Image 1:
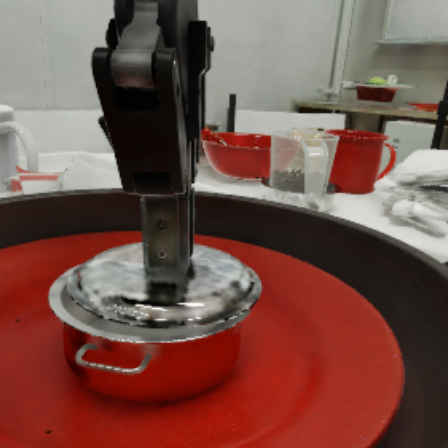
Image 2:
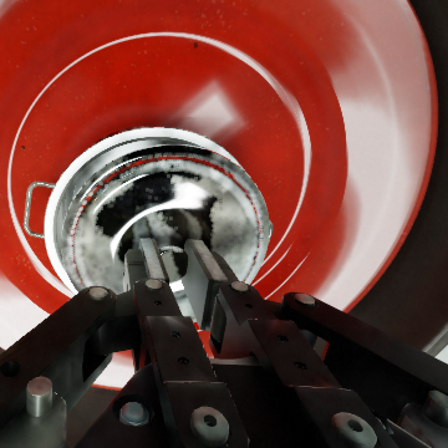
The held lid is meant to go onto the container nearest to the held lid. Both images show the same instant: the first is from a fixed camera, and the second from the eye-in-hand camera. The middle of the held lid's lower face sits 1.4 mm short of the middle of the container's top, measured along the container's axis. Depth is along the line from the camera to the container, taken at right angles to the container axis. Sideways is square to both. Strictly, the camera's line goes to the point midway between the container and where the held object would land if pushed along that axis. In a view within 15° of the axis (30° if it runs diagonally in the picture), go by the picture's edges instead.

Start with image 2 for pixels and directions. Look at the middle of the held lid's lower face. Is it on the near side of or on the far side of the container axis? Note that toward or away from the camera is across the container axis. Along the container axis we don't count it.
Far side
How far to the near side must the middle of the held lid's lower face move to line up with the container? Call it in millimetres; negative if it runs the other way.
7.1
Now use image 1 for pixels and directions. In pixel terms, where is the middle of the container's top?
(154, 288)
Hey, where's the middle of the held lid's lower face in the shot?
(166, 281)
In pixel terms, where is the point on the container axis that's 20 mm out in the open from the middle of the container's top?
(155, 250)
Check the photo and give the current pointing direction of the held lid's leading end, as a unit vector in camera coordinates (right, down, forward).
[-0.06, 0.92, 0.38]
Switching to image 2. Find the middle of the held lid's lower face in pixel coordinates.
(163, 246)
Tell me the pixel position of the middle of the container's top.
(149, 234)
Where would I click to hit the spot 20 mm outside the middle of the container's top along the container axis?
(156, 256)
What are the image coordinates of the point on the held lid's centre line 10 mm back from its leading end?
(167, 256)
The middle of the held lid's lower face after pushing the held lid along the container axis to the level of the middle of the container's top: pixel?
(162, 244)
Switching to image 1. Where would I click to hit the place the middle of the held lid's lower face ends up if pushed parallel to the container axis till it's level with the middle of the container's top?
(166, 283)
